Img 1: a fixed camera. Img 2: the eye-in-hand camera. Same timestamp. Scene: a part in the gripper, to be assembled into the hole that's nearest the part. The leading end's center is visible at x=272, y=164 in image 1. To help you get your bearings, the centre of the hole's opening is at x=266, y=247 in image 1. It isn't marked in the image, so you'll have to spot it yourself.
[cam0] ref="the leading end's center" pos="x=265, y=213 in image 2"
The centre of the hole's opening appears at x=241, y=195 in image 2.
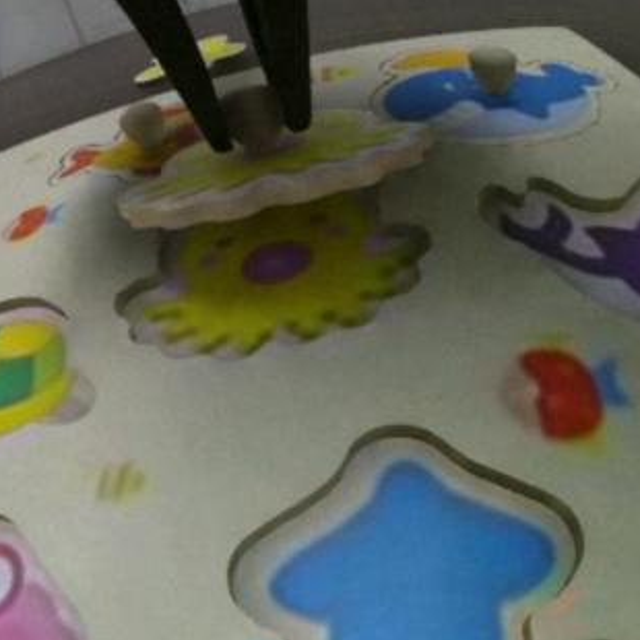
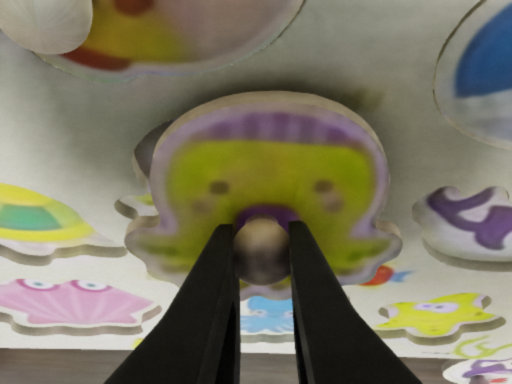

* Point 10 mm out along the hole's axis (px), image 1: x=253, y=205
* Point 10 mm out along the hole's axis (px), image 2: x=241, y=232
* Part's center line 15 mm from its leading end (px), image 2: x=267, y=268
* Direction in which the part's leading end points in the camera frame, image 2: [-0.01, -0.68, 0.73]
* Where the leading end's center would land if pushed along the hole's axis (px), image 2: x=264, y=169
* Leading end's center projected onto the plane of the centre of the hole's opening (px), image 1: x=285, y=211

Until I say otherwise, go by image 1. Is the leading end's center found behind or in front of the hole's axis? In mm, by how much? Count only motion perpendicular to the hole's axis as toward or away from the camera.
Behind, 11 mm

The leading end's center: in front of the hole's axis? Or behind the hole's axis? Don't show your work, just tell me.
Behind

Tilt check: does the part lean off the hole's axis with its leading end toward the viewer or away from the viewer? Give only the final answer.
Toward

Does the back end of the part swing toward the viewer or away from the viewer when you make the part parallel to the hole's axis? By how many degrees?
Toward, 14.5°

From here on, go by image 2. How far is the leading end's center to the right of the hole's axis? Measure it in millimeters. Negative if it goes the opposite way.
5

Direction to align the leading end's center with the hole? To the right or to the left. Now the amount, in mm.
Left, 5 mm
